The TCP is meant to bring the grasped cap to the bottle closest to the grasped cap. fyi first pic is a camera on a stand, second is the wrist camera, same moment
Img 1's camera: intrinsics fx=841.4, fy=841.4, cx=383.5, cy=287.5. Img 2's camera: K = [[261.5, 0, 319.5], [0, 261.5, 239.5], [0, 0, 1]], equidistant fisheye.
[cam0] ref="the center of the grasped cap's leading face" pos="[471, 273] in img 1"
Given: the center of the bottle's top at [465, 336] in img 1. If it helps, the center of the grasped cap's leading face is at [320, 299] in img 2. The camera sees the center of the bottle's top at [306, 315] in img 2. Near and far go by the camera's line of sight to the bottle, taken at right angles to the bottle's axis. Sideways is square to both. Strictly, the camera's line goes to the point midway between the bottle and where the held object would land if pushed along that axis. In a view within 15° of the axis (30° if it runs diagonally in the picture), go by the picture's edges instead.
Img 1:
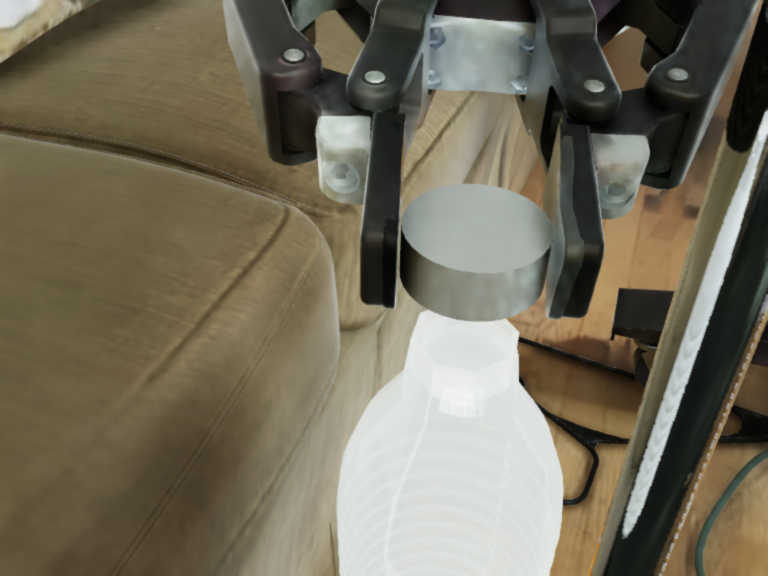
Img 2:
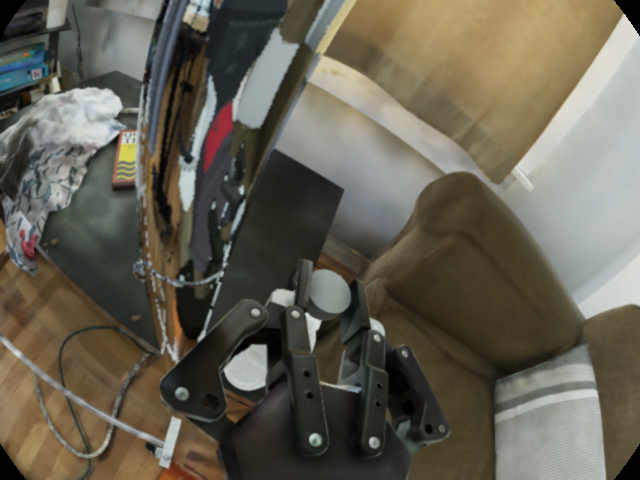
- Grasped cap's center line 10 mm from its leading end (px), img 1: [476, 233]
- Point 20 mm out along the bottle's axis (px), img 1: [471, 267]
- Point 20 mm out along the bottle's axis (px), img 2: [319, 303]
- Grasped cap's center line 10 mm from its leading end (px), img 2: [328, 291]
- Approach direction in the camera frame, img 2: [-0.45, 0.60, 0.66]
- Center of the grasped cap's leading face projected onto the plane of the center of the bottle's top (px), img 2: [307, 312]
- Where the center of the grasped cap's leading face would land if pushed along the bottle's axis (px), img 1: [464, 345]

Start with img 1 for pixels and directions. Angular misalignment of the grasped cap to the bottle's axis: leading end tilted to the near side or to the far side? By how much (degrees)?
1 degree to the near side

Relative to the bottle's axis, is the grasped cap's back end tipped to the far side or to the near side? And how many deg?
1 degree to the far side

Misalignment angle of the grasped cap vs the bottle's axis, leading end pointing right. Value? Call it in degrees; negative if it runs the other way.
0

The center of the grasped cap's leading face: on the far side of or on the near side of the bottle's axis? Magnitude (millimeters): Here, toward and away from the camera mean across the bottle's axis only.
3.0 mm to the near side

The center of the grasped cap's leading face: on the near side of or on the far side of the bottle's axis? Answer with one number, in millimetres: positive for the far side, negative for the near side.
-3.0

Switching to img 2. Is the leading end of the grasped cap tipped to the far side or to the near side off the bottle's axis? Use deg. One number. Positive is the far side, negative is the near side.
1

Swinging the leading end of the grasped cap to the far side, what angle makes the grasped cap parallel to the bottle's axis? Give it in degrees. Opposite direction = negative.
-1
